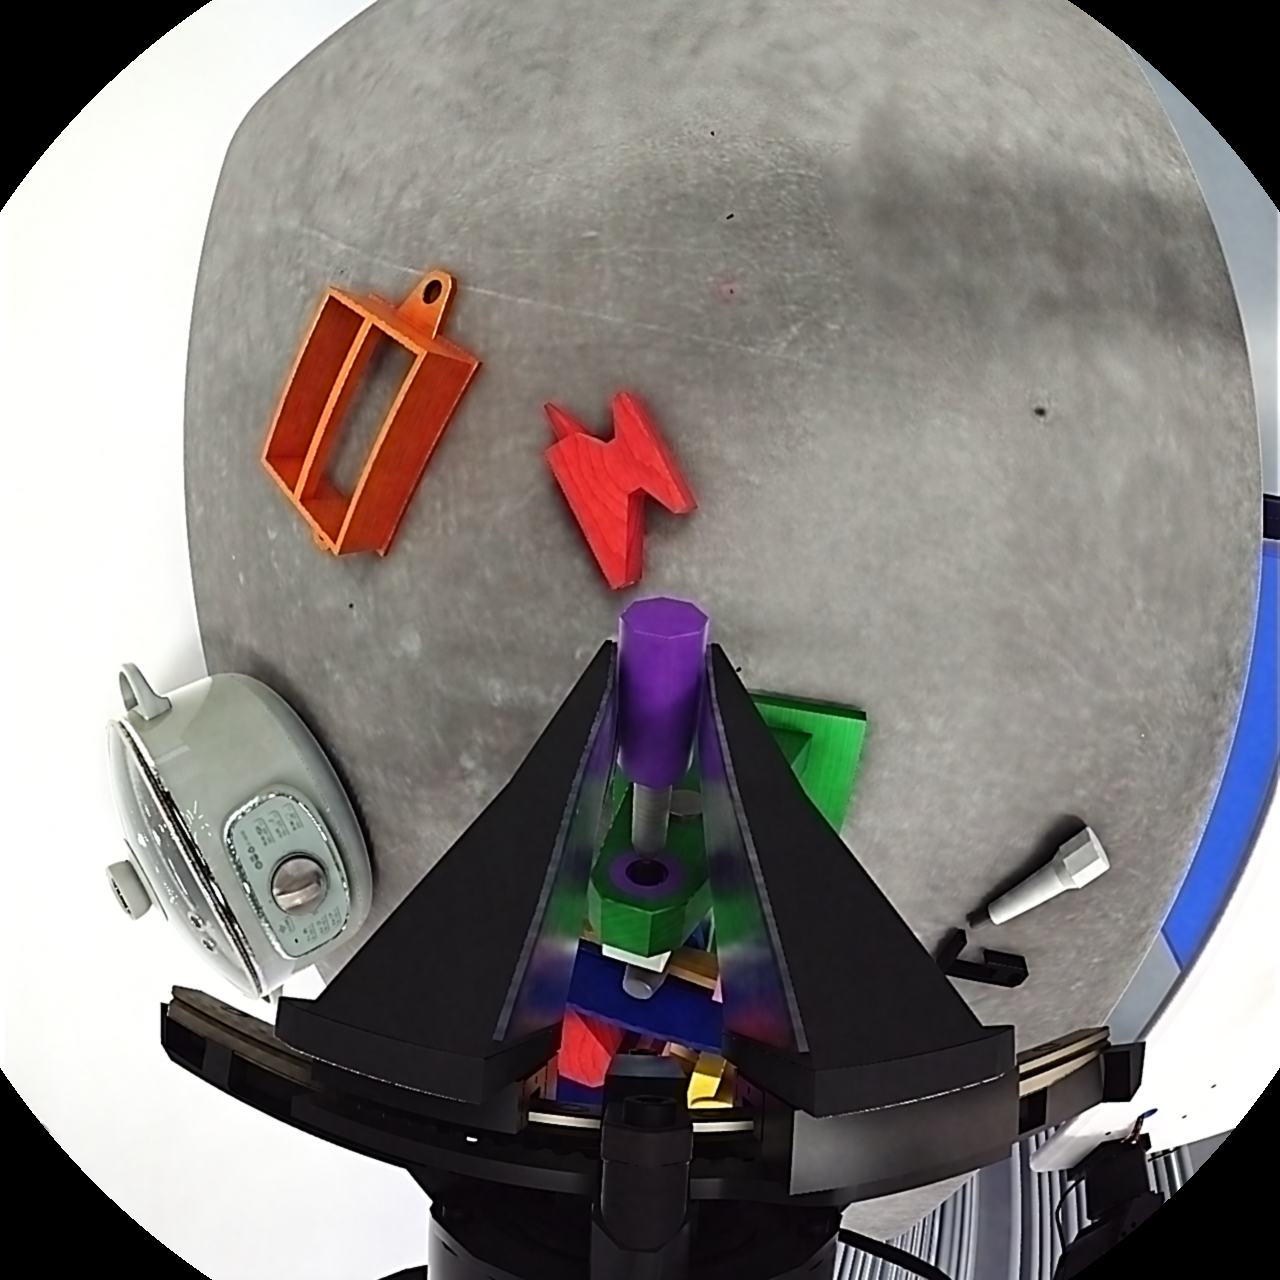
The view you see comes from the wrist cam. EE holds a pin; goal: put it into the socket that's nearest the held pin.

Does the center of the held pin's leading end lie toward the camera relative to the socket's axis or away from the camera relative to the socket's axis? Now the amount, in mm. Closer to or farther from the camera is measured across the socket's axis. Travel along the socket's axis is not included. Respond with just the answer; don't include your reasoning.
away, 3.6 mm
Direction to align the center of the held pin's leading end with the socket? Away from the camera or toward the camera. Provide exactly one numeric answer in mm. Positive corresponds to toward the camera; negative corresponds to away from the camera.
3.6
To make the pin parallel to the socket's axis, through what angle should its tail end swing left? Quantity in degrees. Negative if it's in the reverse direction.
1
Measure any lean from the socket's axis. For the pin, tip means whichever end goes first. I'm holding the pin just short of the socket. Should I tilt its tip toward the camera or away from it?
Toward the camera.
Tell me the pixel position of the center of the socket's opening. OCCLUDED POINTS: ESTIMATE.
(647, 872)
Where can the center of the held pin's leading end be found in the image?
(648, 850)
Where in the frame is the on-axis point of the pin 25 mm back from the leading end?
(653, 778)
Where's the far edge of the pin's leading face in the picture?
(648, 839)
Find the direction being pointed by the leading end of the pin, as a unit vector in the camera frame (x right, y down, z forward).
[-0.04, 0.86, 0.50]
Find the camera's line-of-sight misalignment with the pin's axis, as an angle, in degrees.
37°
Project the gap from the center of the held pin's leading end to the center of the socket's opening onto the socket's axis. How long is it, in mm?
4.3 mm
